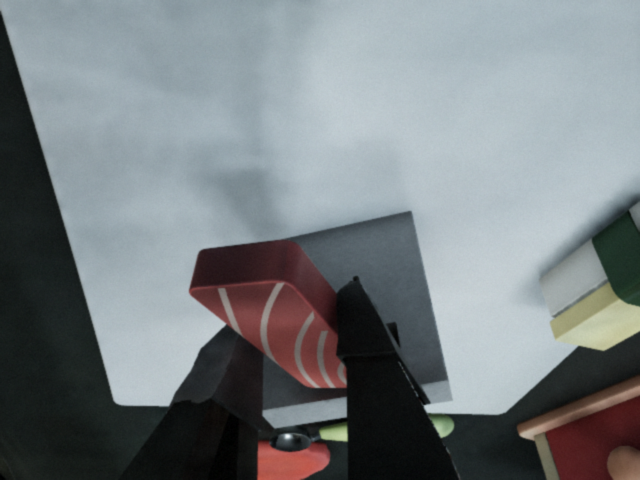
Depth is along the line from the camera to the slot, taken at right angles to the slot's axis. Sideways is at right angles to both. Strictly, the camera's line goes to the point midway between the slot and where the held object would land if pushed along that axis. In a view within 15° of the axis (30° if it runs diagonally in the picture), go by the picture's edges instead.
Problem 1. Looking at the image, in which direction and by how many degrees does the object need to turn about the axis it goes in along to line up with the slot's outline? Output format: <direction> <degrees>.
counterclockwise 11

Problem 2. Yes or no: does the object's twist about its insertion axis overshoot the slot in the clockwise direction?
Yes

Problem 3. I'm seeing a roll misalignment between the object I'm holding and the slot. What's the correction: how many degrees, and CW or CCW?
11° CCW

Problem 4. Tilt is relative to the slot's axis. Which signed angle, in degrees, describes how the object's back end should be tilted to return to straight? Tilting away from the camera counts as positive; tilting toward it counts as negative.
+3°

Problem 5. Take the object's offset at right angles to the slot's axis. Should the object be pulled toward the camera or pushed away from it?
pushed

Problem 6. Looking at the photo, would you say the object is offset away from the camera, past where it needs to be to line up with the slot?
No

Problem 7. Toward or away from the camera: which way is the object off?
Toward the camera

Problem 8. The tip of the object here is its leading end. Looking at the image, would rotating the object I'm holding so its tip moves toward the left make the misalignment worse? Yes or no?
No

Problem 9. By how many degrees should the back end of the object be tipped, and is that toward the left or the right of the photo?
7°, toward the right.

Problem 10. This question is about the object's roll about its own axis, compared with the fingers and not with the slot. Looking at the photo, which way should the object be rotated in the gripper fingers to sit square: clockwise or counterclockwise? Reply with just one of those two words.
counterclockwise

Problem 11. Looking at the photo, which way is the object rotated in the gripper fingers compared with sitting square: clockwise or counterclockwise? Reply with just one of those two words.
clockwise

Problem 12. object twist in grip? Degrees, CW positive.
+10°

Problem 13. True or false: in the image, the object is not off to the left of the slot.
False

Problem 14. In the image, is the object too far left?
Yes
